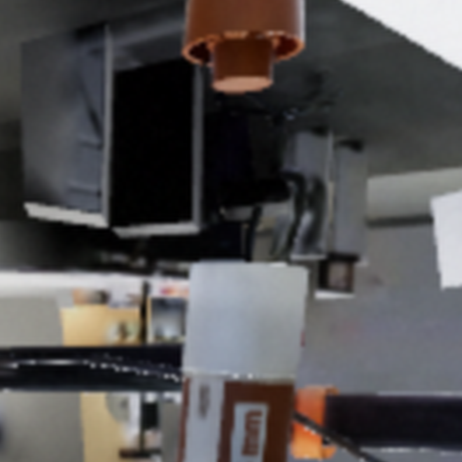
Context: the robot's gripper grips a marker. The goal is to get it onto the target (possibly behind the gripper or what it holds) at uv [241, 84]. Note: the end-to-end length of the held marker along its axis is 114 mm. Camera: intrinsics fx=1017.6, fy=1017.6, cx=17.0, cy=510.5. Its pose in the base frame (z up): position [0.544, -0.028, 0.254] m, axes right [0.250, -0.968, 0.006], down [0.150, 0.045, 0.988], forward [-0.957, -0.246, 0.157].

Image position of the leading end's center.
[249, 265]
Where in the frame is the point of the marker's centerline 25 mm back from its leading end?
[234, 426]
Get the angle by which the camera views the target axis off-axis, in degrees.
77 degrees
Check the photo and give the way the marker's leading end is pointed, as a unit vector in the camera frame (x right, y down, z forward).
[0.05, -0.98, -0.19]
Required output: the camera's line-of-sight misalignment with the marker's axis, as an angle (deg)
87 degrees
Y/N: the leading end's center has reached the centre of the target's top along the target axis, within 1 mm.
No
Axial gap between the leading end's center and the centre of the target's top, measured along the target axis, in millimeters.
28.5 mm
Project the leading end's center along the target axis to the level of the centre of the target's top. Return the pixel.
[255, 71]
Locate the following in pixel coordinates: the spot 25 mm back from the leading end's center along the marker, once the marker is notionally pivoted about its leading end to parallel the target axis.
[244, 427]
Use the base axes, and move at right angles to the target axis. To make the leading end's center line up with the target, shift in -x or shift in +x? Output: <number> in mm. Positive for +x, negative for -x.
-7.6
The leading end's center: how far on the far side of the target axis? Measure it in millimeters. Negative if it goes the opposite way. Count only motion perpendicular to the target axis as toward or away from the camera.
-7.5
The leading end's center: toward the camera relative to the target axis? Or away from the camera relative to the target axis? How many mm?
Toward, 7.5 mm
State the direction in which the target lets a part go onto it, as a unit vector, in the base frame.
[0.00, 0.00, -1.00]
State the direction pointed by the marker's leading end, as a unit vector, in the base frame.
[0.04, -0.05, -1.00]
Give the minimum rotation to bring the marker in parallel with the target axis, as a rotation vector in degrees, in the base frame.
[3, 3, 0]
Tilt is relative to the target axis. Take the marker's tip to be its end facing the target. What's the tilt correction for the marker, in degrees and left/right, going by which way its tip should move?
4° left
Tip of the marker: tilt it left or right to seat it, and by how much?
Left by 4°
